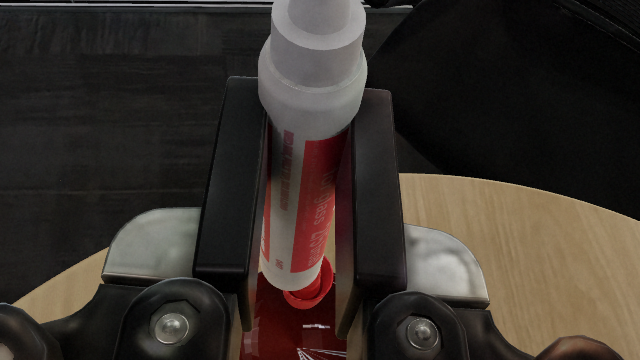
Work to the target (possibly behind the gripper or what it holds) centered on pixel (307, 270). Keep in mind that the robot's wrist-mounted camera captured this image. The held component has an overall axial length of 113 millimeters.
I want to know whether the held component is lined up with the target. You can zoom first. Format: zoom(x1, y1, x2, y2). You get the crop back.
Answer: zoom(250, 200, 370, 320)
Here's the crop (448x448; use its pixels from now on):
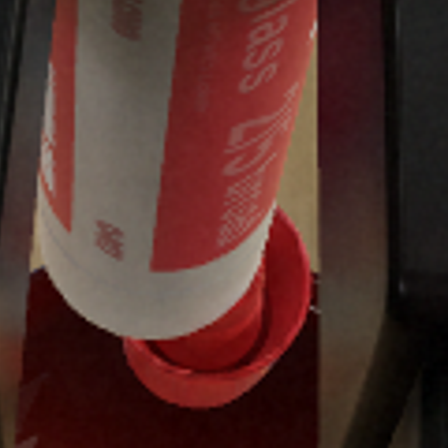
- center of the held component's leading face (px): (151, 233)
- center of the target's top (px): (213, 262)
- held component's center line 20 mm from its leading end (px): (162, 140)
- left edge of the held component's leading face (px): (41, 217)
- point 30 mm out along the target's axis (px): (235, 151)
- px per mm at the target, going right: 11.2
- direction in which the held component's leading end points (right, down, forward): [-0.09, 0.47, 0.88]
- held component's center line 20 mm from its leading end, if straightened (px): (159, 153)
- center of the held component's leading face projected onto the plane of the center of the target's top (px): (147, 284)
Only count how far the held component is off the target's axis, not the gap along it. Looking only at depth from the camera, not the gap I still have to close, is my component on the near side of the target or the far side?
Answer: It's on the near side.
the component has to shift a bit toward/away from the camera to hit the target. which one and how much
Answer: away, 3 mm
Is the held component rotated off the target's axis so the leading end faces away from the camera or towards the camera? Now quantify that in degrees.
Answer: 3° towards
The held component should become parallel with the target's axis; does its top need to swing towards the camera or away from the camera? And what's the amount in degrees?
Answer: 3° towards
